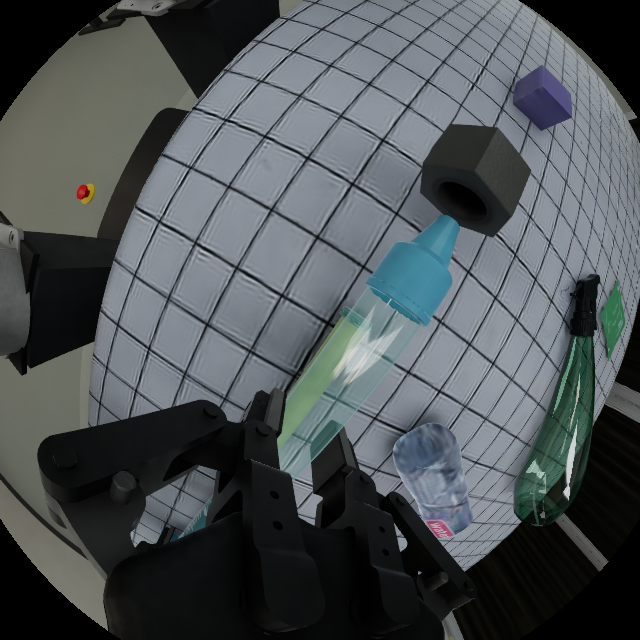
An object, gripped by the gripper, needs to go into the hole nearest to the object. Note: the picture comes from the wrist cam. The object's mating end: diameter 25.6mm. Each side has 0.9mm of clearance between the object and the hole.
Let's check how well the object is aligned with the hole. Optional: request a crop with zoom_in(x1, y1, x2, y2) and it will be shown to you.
zoom_in(340, 120, 590, 370)
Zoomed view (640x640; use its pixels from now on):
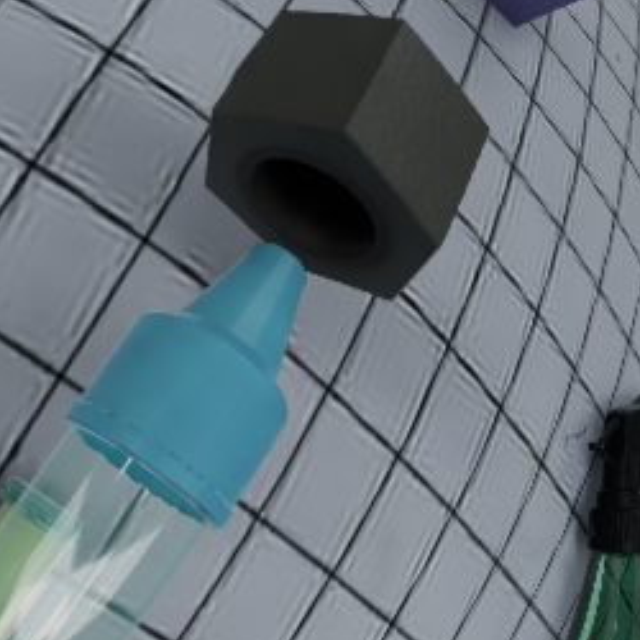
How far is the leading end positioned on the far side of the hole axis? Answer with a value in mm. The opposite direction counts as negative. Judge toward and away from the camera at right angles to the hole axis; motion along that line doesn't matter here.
-1.9
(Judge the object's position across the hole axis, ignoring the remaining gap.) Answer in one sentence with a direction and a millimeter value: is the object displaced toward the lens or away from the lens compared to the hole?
It is displaced 1.9 mm toward the lens.
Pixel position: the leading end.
(281, 261)
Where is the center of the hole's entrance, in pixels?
(311, 210)
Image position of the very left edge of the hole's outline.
(250, 172)
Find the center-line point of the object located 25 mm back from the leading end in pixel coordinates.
(213, 367)
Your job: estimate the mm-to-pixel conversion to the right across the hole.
5.3
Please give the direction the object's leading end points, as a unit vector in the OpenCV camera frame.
[0.57, -0.81, -0.12]
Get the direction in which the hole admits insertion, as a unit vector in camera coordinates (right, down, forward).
[0.56, -0.82, -0.12]
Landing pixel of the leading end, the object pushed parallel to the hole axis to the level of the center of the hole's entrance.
(314, 205)
